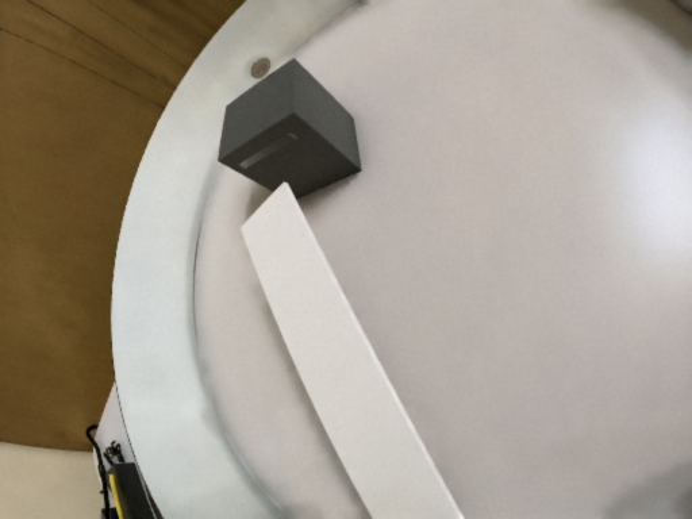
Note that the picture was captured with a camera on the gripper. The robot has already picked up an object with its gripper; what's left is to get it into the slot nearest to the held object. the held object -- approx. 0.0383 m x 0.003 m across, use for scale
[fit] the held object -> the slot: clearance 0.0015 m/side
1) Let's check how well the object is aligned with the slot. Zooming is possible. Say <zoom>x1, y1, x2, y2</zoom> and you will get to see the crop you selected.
<zoom>100, 100, 480, 480</zoom>
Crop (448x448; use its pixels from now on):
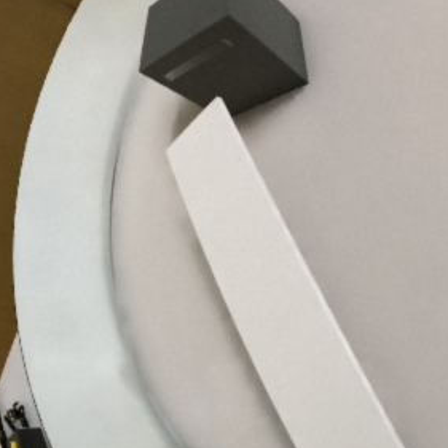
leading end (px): (191, 124)
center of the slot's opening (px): (195, 61)
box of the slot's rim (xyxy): [164, 40, 230, 79]
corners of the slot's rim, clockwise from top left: (164, 75), (222, 40), (230, 46), (172, 79)
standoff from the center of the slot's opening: 39 mm
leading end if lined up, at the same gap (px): (193, 127)
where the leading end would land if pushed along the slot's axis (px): (194, 57)
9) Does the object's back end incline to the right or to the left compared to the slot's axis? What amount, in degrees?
right, 18°
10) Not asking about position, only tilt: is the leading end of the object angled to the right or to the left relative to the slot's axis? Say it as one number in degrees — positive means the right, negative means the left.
-18
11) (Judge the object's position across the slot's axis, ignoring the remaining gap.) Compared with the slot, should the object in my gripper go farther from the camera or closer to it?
It should go farther from the camera.
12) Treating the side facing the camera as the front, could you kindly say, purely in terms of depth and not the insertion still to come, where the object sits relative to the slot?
In front of it
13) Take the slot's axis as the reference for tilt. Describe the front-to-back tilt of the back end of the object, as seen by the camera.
Leaning toward the camera
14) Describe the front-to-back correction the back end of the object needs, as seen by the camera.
Leaning away from the camera
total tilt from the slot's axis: 21°
